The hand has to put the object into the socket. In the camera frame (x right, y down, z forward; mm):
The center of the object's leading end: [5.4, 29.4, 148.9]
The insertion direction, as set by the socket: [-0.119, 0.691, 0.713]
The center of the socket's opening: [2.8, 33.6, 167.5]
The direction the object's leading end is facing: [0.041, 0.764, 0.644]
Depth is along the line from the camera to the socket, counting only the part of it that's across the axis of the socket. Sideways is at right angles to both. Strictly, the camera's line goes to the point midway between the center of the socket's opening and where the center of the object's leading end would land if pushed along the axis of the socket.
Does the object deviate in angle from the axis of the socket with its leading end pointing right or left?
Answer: Right

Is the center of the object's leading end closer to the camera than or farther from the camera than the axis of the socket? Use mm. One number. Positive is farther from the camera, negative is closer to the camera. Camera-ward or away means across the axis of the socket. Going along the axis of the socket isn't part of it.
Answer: -9.5

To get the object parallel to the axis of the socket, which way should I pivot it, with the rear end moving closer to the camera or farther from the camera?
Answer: Closer

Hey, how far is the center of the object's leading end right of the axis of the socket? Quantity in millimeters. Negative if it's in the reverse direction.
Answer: +2.9
